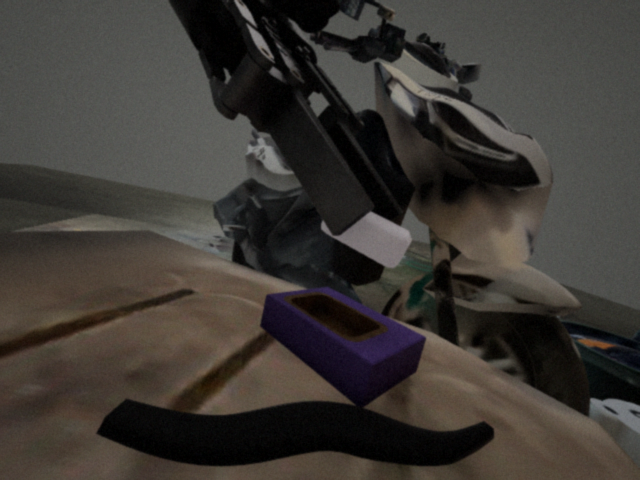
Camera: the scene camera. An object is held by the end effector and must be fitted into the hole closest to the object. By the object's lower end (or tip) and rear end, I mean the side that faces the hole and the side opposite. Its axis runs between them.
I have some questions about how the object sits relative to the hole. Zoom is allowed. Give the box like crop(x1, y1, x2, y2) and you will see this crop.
crop(280, 200, 460, 380)
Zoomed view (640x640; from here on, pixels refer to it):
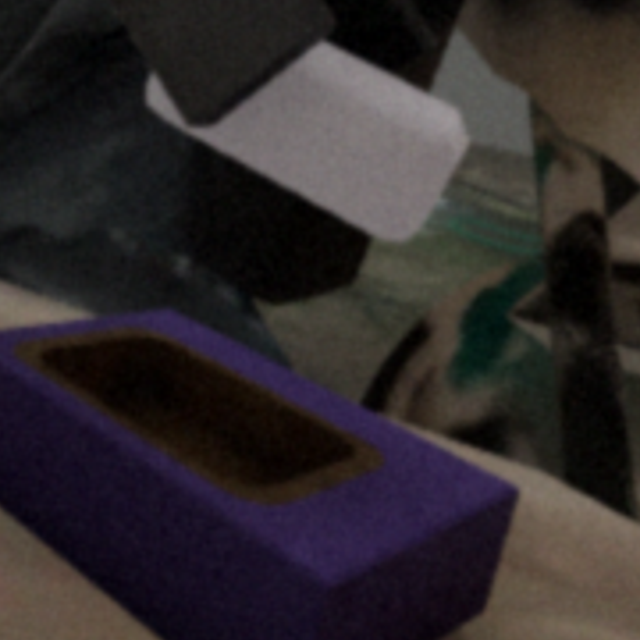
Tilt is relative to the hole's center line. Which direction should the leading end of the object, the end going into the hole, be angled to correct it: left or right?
right
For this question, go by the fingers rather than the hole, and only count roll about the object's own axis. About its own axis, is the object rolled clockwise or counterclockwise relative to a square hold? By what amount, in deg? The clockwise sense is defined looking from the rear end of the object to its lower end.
Counterclockwise, 15 deg
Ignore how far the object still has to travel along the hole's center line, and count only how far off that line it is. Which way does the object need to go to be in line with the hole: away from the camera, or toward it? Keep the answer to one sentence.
It needs to go toward the camera.
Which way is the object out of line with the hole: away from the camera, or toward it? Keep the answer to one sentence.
It is out of line away from the camera.
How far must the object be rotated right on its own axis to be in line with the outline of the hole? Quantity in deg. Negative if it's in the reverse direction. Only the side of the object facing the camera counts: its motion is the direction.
-24
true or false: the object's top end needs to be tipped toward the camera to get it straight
false
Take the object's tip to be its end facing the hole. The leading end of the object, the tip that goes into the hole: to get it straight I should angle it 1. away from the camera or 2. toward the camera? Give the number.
2
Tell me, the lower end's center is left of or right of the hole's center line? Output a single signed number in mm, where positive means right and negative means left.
4.5
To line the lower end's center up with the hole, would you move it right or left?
Left
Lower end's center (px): [284, 163]
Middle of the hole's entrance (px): [192, 400]
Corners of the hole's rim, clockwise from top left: [23, 352], [152, 333], [370, 451], [247, 494]
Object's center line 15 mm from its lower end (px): [333, 66]
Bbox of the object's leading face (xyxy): [132, 89, 422, 256]
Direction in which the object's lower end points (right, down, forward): [-0.40, 0.87, 0.30]
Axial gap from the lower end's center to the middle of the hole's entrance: 33.8 mm
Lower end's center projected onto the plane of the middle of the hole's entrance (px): [228, 390]
